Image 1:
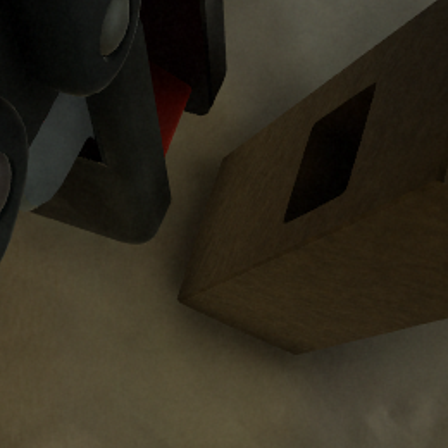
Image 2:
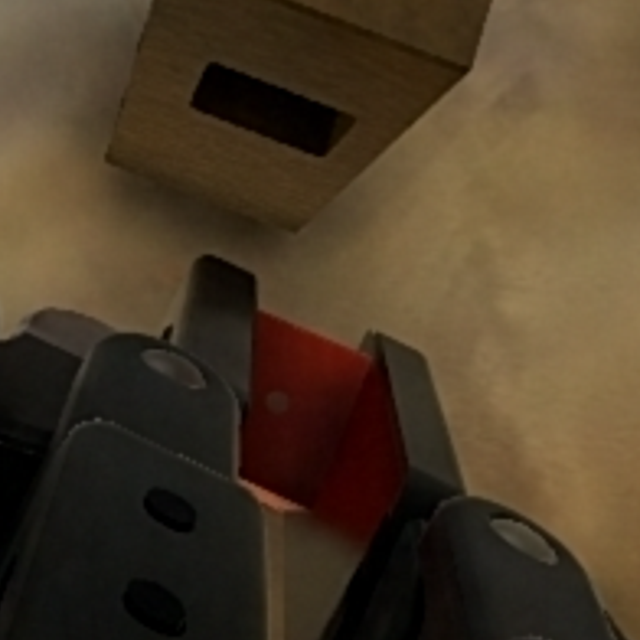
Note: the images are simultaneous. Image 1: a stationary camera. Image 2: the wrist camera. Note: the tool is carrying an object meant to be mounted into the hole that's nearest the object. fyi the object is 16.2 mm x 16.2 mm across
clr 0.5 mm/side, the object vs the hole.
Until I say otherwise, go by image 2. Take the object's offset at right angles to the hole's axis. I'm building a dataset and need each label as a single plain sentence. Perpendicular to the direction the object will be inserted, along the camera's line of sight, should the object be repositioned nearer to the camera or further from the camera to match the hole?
It should be repositioned nearer to the camera.
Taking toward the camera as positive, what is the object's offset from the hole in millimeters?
-2.0 mm
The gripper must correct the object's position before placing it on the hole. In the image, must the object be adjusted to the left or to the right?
To the left
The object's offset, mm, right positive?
11.5 mm
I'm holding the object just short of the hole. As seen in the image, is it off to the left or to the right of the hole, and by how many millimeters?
To the right, 11.5 mm
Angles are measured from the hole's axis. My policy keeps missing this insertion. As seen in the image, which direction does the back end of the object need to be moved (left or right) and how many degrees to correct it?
Right, 4 degrees
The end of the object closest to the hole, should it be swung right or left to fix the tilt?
It should be swung left.
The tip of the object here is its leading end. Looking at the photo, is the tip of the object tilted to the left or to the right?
To the right.
